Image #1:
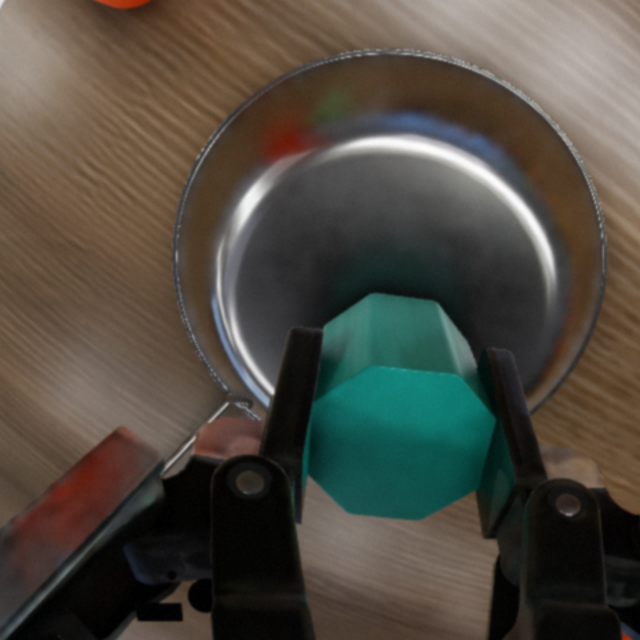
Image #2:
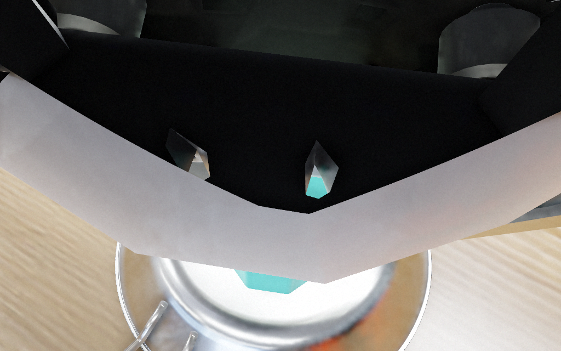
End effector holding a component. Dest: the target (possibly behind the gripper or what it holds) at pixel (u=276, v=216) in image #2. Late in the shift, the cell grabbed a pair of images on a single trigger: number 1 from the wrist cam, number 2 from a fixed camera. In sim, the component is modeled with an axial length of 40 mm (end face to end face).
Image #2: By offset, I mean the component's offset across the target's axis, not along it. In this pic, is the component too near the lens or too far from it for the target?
Too near

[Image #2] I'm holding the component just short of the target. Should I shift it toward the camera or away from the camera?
I should shift it away from the camera.

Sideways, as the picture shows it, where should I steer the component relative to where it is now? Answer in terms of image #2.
Further left

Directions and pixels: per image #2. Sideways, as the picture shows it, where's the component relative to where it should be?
Too far right

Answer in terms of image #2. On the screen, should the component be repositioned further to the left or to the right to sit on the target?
It should be repositioned further to the left.
